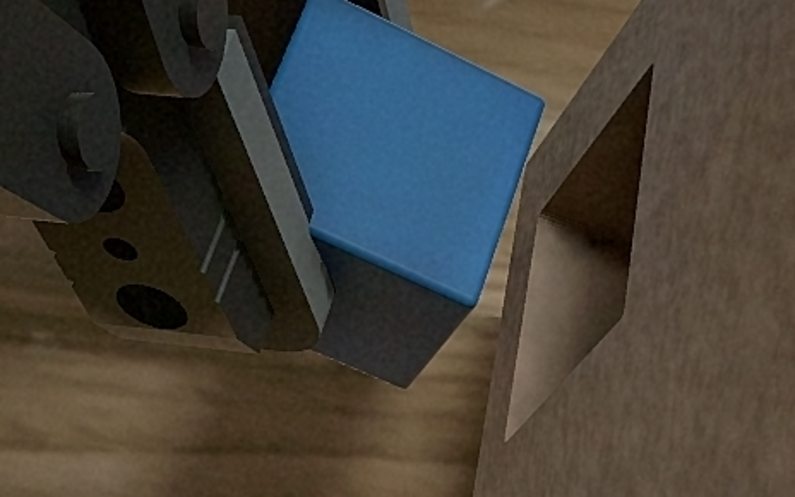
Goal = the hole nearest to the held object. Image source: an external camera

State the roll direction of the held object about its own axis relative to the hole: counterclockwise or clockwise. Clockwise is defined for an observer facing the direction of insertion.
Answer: clockwise
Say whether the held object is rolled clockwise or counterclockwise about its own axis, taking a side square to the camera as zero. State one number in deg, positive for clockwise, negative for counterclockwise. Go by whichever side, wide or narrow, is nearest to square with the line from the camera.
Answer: -29
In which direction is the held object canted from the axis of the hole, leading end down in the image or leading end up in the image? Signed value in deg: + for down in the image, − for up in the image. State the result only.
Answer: 5
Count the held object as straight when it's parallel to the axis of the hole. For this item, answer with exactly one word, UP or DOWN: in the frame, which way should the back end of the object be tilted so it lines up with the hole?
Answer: DOWN
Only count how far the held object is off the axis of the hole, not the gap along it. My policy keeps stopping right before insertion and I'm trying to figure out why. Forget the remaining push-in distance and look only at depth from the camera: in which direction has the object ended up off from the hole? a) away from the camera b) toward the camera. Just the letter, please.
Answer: a
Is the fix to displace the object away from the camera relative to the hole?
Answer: No
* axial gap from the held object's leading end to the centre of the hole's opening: 7.4 mm
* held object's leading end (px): (474, 251)
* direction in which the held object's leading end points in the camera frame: [0.88, 0.37, 0.30]
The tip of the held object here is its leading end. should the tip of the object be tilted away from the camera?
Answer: yes
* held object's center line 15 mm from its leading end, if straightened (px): (337, 202)
